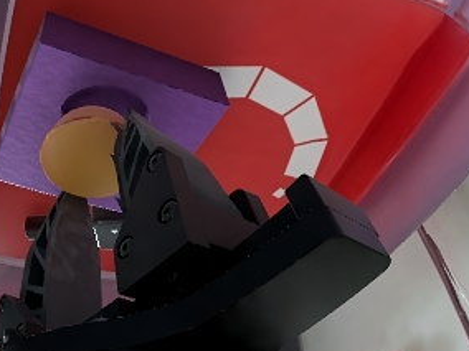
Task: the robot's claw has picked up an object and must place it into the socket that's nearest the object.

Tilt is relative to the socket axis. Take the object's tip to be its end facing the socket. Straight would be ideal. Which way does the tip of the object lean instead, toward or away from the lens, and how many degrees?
Away from the lens, 9°

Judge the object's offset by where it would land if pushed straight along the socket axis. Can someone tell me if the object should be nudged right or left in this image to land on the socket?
It should be nudged right.

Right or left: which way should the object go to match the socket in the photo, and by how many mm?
Right, 4 mm

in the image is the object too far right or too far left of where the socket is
too far left
